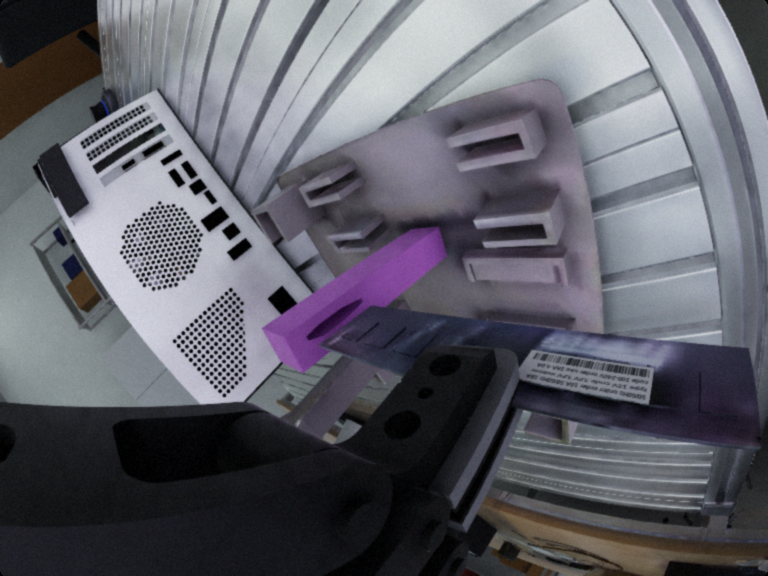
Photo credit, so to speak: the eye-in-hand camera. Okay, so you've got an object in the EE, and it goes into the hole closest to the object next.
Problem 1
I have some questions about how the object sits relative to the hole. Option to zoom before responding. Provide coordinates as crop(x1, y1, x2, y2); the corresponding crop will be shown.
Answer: crop(210, 126, 660, 576)
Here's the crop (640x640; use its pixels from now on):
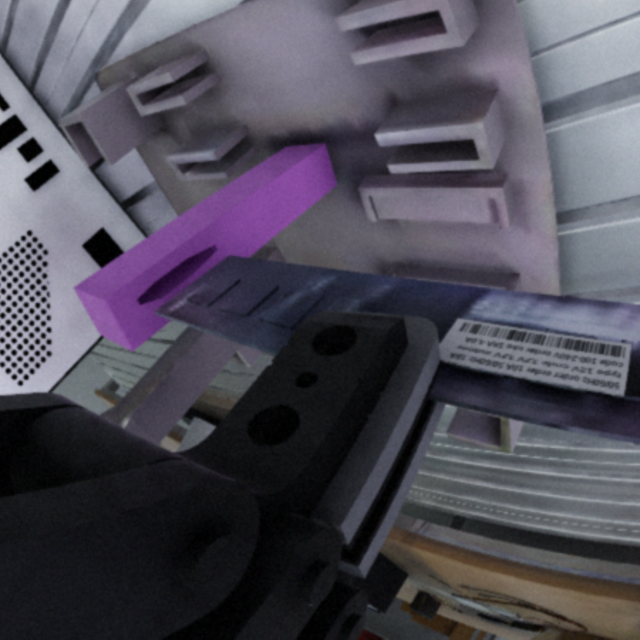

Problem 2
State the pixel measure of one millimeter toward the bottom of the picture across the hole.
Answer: 3.4

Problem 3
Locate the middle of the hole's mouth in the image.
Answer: [179, 274]

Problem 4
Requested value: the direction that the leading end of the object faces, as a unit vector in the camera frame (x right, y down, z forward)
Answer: [-0.69, -0.06, 0.72]

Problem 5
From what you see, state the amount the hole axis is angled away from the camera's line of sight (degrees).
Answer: 37

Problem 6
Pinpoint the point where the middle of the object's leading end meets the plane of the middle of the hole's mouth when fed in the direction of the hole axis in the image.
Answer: [178, 279]

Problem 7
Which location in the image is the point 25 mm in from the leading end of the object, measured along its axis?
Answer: [257, 298]

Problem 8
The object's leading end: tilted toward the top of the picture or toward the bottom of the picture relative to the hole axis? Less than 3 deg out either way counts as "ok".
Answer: ok

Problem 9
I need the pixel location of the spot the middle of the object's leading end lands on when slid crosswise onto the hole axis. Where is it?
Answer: [195, 277]

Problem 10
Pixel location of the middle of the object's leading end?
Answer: [194, 283]

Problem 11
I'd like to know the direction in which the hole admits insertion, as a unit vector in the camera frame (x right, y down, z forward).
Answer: [-0.69, -0.05, 0.72]

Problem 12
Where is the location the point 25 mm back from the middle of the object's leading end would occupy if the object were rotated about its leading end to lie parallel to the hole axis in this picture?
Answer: [258, 297]
